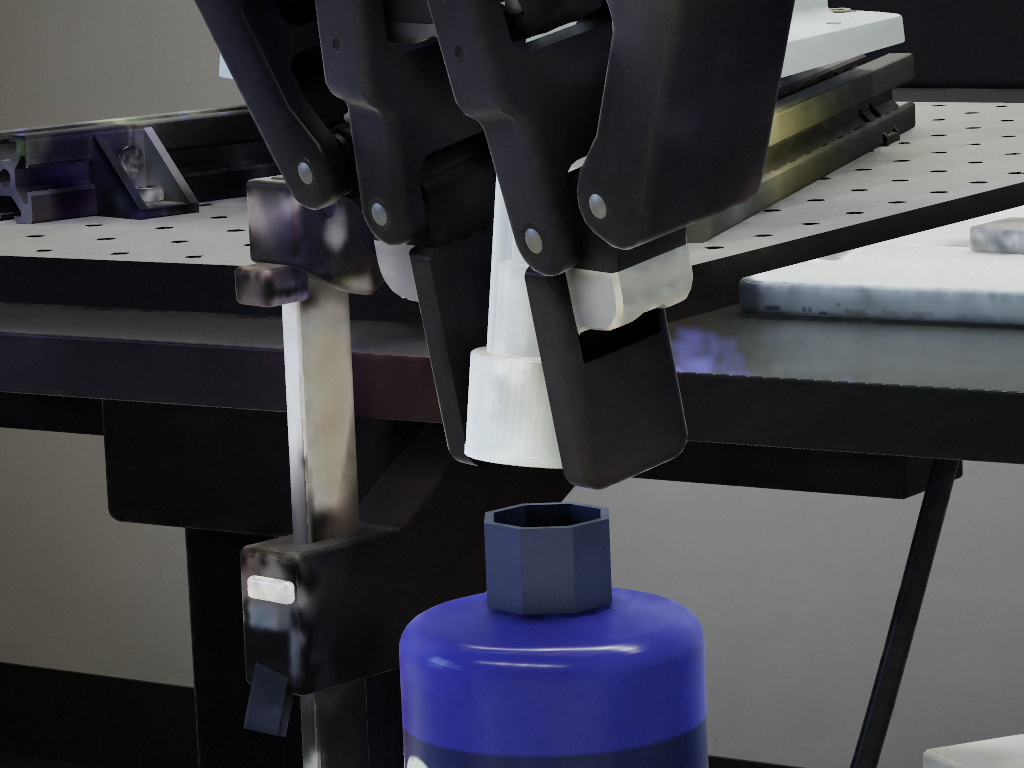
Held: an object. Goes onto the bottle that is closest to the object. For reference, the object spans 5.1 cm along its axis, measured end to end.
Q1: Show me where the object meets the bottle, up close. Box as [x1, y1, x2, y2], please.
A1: [410, 320, 710, 620]
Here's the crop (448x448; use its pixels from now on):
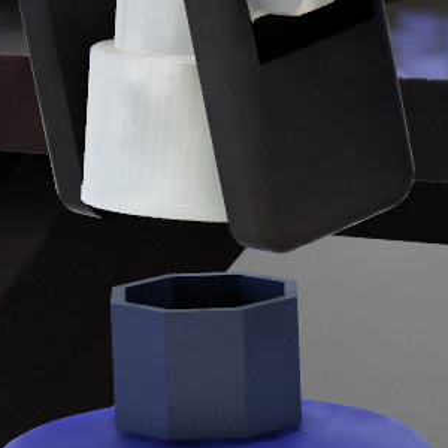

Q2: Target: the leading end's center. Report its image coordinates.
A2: (207, 206)

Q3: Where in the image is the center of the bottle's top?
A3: (204, 291)

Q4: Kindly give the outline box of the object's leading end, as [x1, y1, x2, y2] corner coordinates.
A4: [81, 189, 333, 223]

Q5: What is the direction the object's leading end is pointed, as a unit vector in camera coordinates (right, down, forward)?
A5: [-0.05, 0.99, 0.10]

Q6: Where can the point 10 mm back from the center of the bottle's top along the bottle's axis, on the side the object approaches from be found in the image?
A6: (201, 203)

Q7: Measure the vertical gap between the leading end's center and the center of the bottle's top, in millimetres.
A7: 11 mm

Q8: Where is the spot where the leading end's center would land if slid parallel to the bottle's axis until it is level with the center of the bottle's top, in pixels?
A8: (211, 303)

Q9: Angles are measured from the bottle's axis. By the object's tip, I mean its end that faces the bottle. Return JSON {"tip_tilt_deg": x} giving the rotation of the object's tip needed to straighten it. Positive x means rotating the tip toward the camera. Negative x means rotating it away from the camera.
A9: {"tip_tilt_deg": -3.9}

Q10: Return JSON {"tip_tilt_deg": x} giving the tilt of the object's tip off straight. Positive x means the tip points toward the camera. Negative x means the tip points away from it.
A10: {"tip_tilt_deg": 3.9}

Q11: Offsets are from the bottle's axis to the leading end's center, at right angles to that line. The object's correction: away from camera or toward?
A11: Away from the camera.

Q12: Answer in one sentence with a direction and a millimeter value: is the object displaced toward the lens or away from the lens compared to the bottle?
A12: It is displaced 6 mm toward the lens.

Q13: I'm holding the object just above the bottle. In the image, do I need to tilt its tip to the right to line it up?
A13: Yes

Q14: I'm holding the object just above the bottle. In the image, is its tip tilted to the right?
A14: No

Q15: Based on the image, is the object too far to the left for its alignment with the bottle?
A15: No

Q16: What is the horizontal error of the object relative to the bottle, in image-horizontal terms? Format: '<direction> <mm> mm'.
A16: right 1 mm
